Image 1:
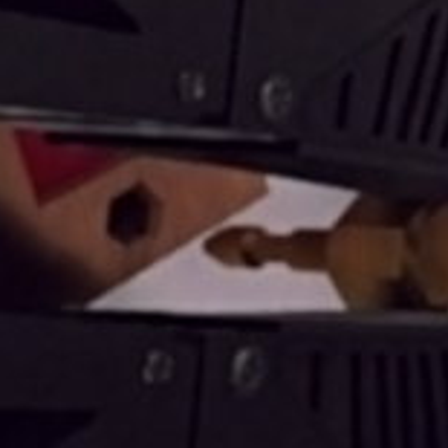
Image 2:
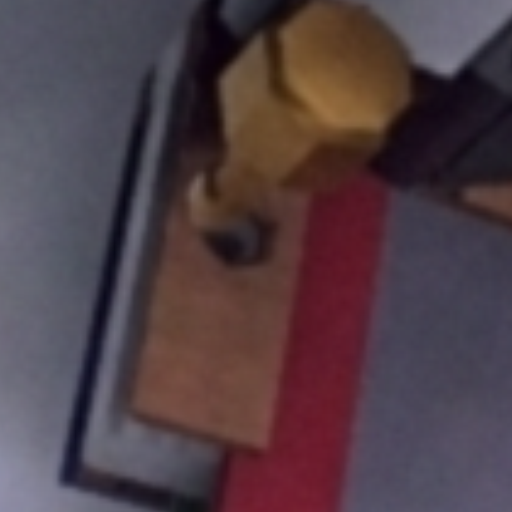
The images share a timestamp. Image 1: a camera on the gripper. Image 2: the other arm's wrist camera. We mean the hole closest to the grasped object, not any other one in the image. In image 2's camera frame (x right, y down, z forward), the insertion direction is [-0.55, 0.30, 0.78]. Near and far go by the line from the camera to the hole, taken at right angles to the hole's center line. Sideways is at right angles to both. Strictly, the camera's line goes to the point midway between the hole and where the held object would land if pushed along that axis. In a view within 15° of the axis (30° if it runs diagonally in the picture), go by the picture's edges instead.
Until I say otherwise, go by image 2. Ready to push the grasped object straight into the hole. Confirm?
No. Shift the grasped object 3.2 mm to the right and 5.7 mm away from the viewer. Then push it straight in.
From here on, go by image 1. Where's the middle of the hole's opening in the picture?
(134, 218)
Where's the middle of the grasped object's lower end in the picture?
(207, 245)
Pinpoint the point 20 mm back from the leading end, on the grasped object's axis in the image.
(336, 251)
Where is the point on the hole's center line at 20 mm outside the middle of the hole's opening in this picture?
(266, 227)
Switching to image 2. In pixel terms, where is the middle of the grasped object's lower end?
(203, 217)
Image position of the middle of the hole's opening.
(235, 227)
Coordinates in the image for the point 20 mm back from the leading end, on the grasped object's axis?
(277, 138)
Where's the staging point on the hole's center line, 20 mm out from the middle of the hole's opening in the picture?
(305, 151)
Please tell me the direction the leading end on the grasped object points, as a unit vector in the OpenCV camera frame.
[-0.57, 0.29, 0.77]
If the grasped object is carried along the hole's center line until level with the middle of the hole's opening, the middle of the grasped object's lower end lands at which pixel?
(182, 241)
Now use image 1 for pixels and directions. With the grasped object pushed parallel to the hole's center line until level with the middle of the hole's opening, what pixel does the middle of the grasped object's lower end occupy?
(166, 242)
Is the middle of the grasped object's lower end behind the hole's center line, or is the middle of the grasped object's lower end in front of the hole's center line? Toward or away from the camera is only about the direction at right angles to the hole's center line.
behind
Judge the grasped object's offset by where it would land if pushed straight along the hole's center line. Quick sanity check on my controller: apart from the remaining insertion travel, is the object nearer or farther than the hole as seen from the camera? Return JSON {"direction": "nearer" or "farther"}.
{"direction": "farther"}
